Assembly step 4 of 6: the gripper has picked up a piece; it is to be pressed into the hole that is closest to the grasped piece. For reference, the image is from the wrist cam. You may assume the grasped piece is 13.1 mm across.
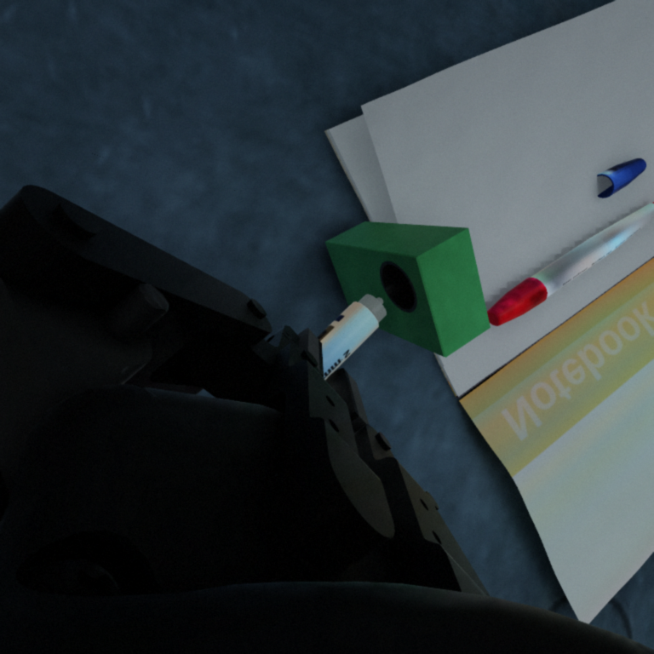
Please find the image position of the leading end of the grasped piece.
[382, 298]
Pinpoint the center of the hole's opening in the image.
[397, 287]
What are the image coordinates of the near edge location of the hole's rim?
[408, 280]
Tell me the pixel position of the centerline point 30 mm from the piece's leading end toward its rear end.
[326, 353]
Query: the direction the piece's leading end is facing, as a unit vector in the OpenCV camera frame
[0.70, -0.67, 0.25]
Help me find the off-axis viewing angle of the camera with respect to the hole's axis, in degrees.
62.2 degrees
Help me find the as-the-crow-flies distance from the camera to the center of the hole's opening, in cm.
16.2 cm
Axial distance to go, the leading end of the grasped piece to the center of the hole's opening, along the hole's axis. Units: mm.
4 mm
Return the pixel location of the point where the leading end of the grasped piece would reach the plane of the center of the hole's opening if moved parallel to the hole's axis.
[390, 293]
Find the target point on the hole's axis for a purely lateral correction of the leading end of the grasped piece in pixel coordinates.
[388, 292]
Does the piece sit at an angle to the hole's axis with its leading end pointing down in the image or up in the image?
up
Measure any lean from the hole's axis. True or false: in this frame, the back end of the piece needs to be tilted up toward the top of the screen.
True
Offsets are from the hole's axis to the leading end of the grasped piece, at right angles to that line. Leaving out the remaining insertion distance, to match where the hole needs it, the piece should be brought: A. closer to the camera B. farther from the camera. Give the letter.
A
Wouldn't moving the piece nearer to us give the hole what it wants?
Yes
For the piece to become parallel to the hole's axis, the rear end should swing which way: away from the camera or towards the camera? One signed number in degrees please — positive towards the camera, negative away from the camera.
2.5
